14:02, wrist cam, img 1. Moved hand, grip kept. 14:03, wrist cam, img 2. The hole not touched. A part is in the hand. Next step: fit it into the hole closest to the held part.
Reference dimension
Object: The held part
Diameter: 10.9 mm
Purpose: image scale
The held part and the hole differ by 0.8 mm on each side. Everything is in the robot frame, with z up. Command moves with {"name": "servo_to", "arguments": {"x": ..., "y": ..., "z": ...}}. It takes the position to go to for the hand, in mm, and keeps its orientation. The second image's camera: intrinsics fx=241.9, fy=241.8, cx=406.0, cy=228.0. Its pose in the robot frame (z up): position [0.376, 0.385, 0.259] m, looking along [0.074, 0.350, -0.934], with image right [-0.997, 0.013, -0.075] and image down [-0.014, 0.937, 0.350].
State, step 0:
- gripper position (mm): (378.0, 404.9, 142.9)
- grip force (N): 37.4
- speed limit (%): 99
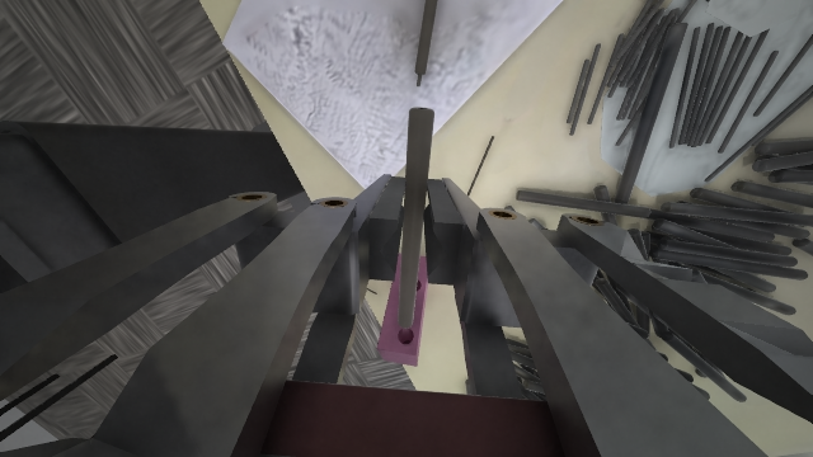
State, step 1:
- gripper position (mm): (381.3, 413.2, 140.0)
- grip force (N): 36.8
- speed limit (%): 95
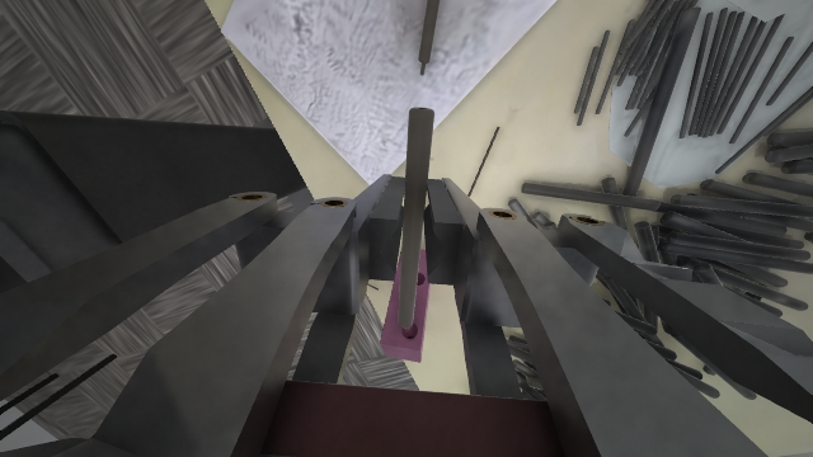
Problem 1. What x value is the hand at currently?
381.3 mm
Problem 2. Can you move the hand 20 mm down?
{"name": "servo_to", "arguments": {"x": 381.3, "y": 413.2, "z": 120.0}}
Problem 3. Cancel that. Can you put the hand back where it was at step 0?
{"name": "servo_to", "arguments": {"x": 378.0, "y": 404.9, "z": 142.9}}
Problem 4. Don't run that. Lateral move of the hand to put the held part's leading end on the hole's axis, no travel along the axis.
{"name": "servo_to", "arguments": {"x": 378.7, "y": 413.6, "z": 140.7}}
